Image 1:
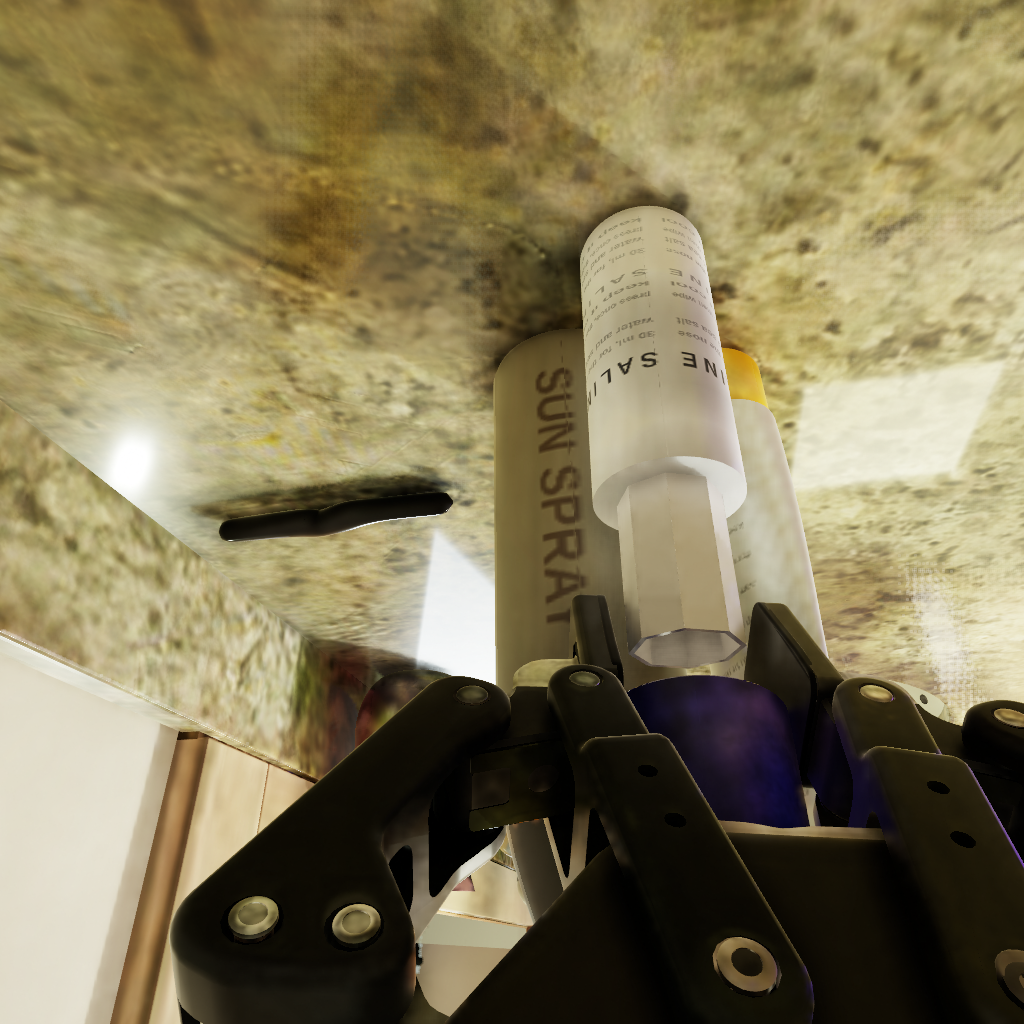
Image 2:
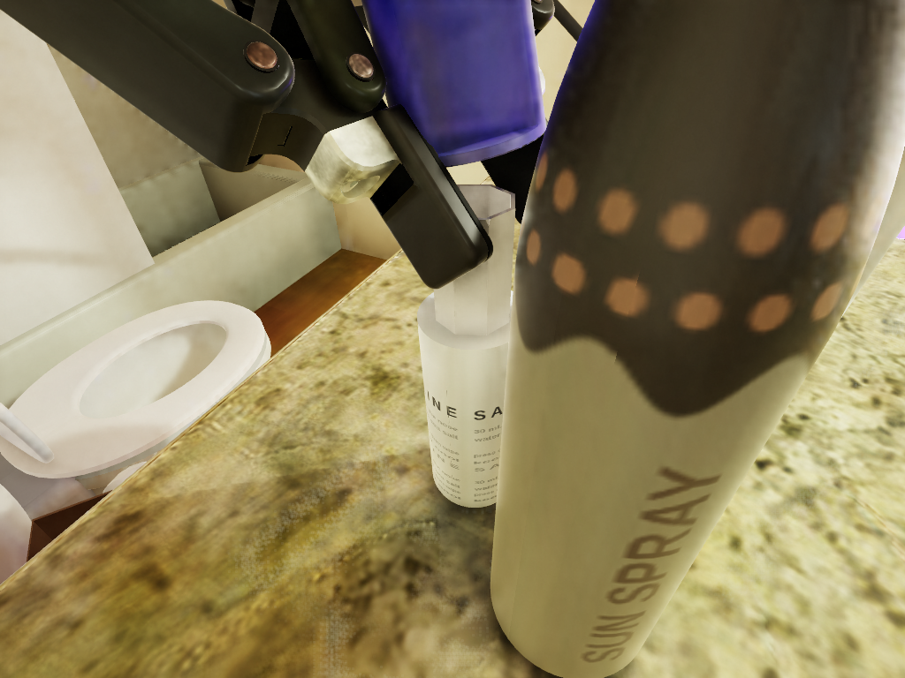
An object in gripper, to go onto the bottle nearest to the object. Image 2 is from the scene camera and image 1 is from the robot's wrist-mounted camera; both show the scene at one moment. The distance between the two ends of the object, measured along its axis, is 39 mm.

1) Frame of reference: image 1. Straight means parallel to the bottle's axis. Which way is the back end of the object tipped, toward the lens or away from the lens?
Toward the lens
